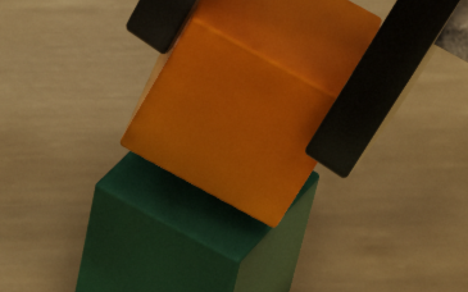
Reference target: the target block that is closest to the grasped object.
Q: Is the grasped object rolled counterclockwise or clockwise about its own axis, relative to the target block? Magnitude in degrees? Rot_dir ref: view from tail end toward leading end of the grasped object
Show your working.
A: Across its leading end, its midline runs from [137, 101] to [290, 183]
Matched to the target block, that would run from [146, 90] to [283, 195]
So it's rolled about 16° counterclockwise
Final answer: 16 deg counterclockwise
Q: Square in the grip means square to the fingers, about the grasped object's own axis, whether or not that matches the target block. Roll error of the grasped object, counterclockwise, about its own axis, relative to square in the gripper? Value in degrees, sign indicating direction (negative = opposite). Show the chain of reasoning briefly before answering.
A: Across its leading end, its midline runs from [137, 101] to [290, 183]
Square in the fingers, that would run from [143, 93] to [286, 192]
So it's rolled about 11° counterclockwise
Final answer: 11
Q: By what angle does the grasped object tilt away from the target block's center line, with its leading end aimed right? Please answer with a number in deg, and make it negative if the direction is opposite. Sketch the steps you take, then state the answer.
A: Leading end at [214, 142]
20 mm back along its center line: [273, 45]
If it were straight, that would be at [237, 40]
The difference has a component of 36.6 px right
At about 6.86 px/mm, that's 36.6 / 6.86 = 5.3 mm
Its tail end leans asin(5.3 / 20) = 15° that way, so its leading end points left
Final answer: -15
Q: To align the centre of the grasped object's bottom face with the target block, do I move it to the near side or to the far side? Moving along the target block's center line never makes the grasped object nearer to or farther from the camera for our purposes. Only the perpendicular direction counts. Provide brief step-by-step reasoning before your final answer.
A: Leading end at [214, 142], target block at [209, 178]
Gap along the axis ≈ 5.3 mm
Pushed straight on, it lands at [208, 168]
Its miss has a component of 9.6 px to the far side
Scale that way ≈ 4.33 px/mm
Offset = 9.6 / 4.33 = 2.2 mm
Final answer: Near side
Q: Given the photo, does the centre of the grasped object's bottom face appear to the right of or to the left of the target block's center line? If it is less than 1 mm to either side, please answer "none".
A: none
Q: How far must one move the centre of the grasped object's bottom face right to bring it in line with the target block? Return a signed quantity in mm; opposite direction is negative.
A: 0.4
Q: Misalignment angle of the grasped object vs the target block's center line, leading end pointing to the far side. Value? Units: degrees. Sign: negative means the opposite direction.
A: -6
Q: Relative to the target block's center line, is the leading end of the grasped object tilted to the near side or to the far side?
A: Near side
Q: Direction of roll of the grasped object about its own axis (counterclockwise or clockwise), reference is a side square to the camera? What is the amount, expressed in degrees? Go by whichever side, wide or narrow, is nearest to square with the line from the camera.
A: 5 deg counterclockwise
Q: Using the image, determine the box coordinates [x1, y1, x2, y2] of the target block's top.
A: [92, 99, 322, 262]
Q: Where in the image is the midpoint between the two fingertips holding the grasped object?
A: [259, 74]
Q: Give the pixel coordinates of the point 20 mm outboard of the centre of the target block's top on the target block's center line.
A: [232, 77]
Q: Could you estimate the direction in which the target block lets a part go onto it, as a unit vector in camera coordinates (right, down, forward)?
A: [-0.14, 0.76, 0.64]
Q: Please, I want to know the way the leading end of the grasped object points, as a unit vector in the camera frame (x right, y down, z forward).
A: [-0.41, 0.72, 0.56]
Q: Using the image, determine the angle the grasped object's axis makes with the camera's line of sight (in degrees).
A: 57
